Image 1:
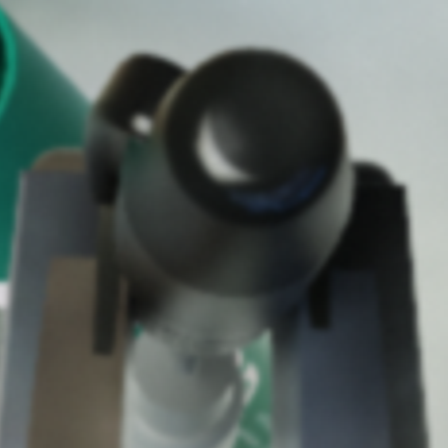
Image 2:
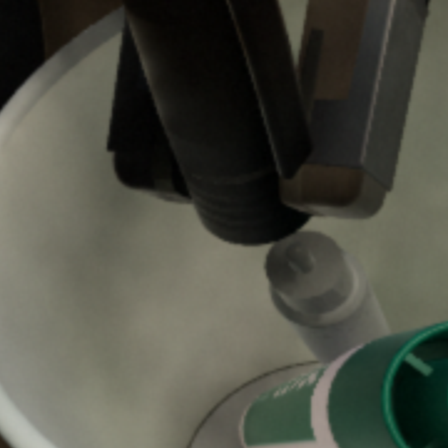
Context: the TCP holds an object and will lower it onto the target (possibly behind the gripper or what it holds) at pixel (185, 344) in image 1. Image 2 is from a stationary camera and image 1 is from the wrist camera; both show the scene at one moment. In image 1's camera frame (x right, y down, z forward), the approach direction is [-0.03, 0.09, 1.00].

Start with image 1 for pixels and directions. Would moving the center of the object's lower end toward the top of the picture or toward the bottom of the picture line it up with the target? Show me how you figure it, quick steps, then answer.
Leading end at (206, 266), target at (185, 344)
Gap along the axis ≈ 19.9 mm
Pushed straight on, it lands at (204, 271)
Its miss has a component of 72.4 px toward the top of the picture
Scale that way ≈ 12.43 px/mm
Offset = 72.4 / 12.43 = 5.8 mm
So: down
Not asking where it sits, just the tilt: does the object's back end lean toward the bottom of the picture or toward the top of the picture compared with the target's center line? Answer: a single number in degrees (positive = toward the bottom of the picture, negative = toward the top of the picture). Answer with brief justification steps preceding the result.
Leading end at (206, 266)
50 mm back along its center line: (252, 128)
If it were straight, that would be at (215, 238)
The difference has a component of 110.3 px toward the top of the picture
At about 25.83 px/mm, that's 110.3 / 25.83 = 4.3 mm
Its back end leans asin(4.3 / 50) = 5° that way, so its leading end points toward the bottom of the picture
So: -5
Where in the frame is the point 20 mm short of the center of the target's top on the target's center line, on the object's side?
(184, 351)
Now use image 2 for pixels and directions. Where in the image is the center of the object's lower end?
(256, 195)
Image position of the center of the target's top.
(296, 247)
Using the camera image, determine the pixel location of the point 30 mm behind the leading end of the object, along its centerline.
(205, 26)
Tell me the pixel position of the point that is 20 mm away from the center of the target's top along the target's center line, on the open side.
(283, 151)
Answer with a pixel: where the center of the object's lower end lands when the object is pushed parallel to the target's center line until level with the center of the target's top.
(272, 286)
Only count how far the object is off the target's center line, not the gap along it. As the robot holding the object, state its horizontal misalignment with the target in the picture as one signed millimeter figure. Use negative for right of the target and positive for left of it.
+3.2 mm
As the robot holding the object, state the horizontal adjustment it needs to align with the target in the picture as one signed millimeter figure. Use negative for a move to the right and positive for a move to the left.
-3.2 mm
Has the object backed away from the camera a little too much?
No
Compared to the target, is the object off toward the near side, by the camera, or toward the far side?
Toward the near side, 5.1 mm.
